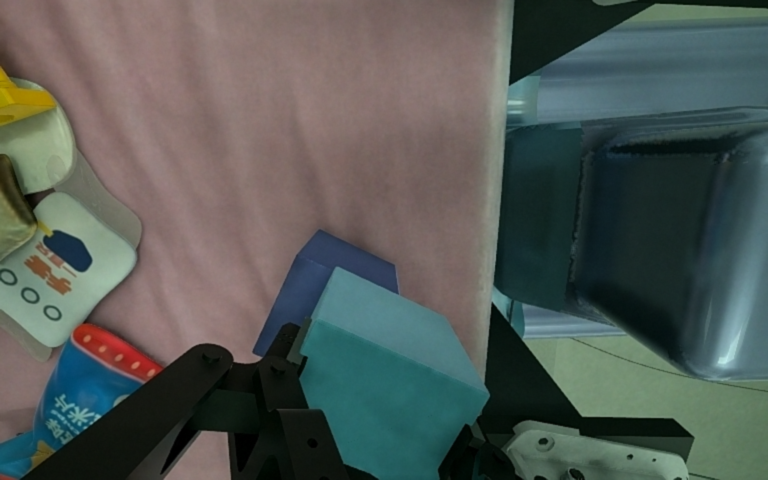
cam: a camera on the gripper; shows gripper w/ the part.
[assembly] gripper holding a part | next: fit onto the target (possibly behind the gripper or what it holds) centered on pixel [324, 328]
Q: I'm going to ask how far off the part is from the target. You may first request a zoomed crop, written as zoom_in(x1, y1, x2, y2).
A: zoom_in(150, 50, 580, 480)
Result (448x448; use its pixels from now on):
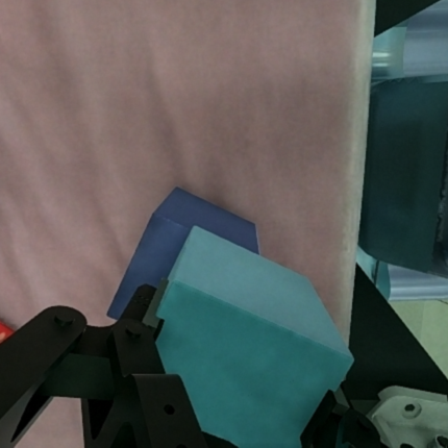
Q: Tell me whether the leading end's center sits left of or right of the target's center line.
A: right
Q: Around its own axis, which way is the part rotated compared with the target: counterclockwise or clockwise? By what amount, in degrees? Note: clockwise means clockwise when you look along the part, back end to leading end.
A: 0°
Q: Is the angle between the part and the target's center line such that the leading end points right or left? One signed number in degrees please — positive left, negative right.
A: 1
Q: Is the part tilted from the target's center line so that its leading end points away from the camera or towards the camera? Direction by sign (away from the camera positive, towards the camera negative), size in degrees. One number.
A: 4
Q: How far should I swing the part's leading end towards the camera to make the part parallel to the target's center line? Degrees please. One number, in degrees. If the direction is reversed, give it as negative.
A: 4
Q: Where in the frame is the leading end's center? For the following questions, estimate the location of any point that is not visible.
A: [224, 305]
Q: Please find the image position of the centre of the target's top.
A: [182, 290]
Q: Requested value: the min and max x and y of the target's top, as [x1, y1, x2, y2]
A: [104, 211, 262, 359]
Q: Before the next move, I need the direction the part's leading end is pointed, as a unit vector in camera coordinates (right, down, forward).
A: [-0.05, -0.18, 0.98]
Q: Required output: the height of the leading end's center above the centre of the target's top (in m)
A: 0.0063 m
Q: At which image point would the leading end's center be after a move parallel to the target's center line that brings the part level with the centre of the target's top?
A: [224, 299]
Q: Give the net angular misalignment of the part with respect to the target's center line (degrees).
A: 5°
